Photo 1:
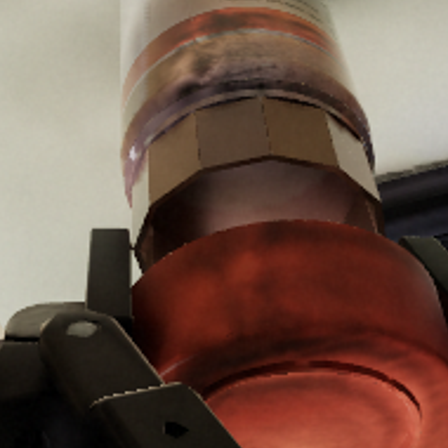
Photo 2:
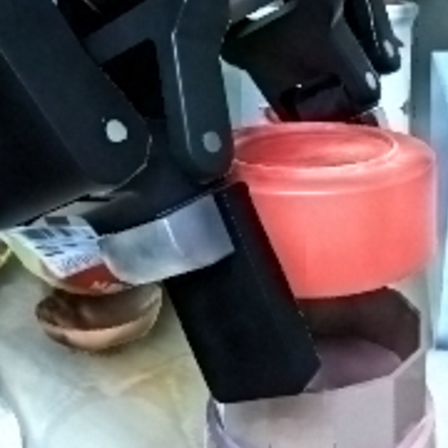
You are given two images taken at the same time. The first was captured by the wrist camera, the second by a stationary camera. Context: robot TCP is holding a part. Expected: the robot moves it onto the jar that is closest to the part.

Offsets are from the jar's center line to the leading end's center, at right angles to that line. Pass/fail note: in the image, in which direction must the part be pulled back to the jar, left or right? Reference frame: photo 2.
Right

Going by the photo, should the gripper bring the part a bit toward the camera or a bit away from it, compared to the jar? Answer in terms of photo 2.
A bit toward the camera, 1 mm.

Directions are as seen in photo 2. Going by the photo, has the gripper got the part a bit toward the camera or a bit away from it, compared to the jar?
A bit away from the camera, 1 mm.
